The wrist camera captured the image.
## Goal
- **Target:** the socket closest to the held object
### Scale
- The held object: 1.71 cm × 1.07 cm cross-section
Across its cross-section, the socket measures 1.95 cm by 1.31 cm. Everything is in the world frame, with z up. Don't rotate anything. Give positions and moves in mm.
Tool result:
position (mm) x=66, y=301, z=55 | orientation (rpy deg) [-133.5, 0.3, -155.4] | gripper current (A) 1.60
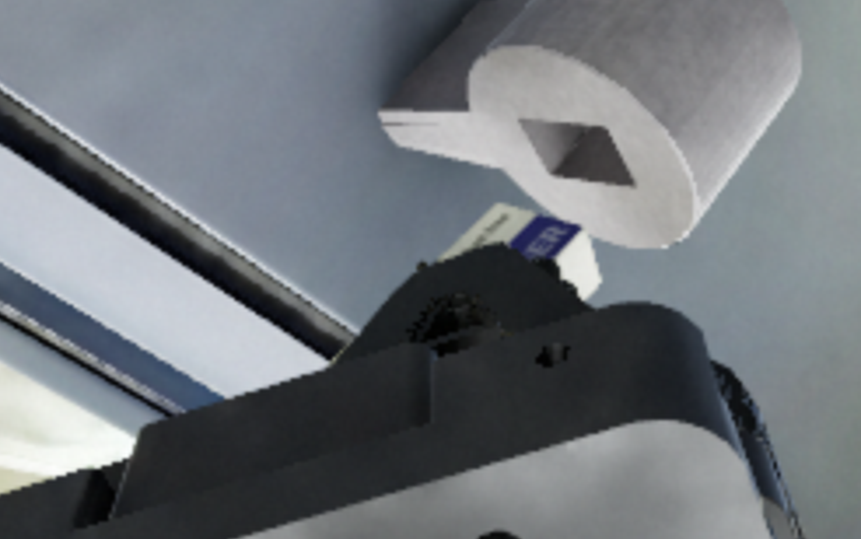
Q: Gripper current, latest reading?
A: 1.60 A
